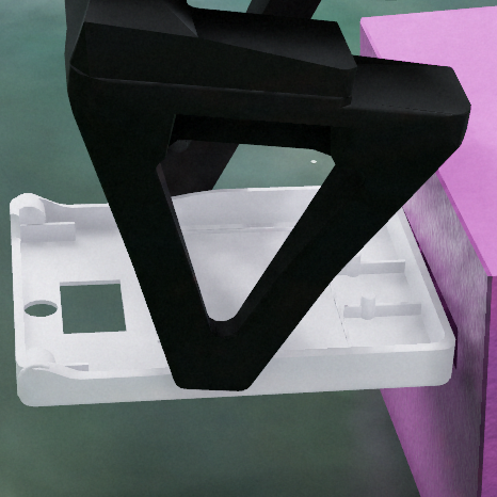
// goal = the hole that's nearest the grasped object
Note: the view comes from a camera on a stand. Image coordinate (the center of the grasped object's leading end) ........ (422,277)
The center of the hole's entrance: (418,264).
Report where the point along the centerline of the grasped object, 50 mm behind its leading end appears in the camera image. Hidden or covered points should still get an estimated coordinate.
(191,287)
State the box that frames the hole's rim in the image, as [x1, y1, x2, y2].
[385, 170, 458, 370]
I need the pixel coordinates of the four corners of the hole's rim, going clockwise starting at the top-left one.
(385,170), (458,329), (456,370), (385,208)
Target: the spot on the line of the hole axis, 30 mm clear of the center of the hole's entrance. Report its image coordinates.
(284,278)
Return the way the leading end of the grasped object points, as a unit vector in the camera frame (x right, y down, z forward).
[0.98, -0.04, 0.18]
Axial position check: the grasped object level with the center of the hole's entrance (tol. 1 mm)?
Yes
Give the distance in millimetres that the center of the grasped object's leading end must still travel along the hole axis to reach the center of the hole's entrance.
0.9 mm
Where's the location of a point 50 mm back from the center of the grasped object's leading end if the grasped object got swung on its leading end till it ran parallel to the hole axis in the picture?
(192,303)
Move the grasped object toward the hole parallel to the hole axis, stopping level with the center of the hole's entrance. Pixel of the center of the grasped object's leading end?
(426,277)
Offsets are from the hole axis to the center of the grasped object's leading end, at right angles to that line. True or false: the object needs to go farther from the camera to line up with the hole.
True
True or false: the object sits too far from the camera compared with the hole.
False
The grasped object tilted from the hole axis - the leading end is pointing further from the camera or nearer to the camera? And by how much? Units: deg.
Further, 1 deg
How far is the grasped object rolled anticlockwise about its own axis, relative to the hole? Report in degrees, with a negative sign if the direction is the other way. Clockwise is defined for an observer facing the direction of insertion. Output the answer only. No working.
0
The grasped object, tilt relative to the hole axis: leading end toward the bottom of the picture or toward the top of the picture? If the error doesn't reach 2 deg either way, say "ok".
Down
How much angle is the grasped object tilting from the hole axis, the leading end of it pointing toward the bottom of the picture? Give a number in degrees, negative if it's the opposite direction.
4
